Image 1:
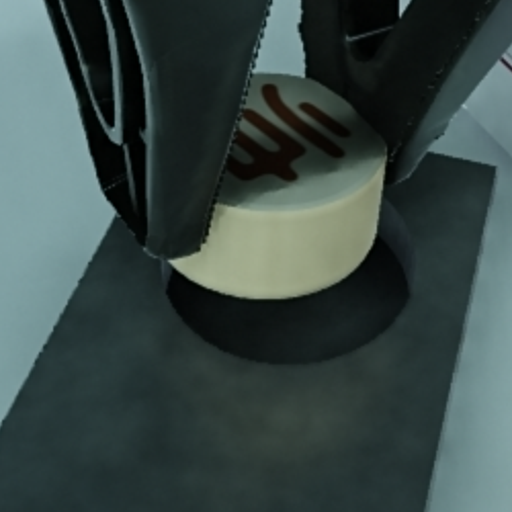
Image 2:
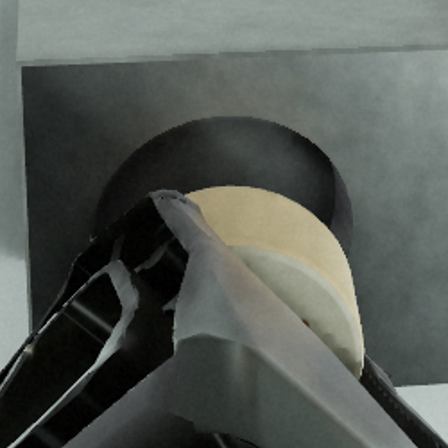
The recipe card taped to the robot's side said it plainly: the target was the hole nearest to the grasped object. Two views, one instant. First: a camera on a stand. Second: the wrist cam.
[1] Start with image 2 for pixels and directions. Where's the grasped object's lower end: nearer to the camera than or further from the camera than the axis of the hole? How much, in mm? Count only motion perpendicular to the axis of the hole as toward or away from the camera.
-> 3 mm further
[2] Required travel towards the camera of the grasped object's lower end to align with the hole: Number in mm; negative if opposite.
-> 3
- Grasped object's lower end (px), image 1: [265, 224]
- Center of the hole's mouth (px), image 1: [290, 255]
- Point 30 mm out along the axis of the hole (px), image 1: [295, 59]
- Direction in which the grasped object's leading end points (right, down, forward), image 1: [-0.11, 0.80, 0.59]
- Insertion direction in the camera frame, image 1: [-0.09, 0.70, 0.71]
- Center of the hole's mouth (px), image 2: [222, 237]
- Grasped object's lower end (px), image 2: [233, 285]
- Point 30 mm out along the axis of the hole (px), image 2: [279, 417]
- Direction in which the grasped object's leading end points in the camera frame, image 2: [0.07, -0.33, 0.94]
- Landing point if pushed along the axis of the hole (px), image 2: [225, 260]
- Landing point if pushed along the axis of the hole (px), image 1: [265, 252]
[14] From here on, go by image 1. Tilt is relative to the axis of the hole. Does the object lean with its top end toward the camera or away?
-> away
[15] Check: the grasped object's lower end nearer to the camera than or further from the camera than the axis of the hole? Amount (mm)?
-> 0 mm
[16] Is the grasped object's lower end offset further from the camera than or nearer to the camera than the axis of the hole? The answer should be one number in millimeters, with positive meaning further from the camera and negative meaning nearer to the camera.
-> 0
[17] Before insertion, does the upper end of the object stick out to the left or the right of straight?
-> right
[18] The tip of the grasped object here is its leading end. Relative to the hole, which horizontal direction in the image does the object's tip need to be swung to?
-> Right
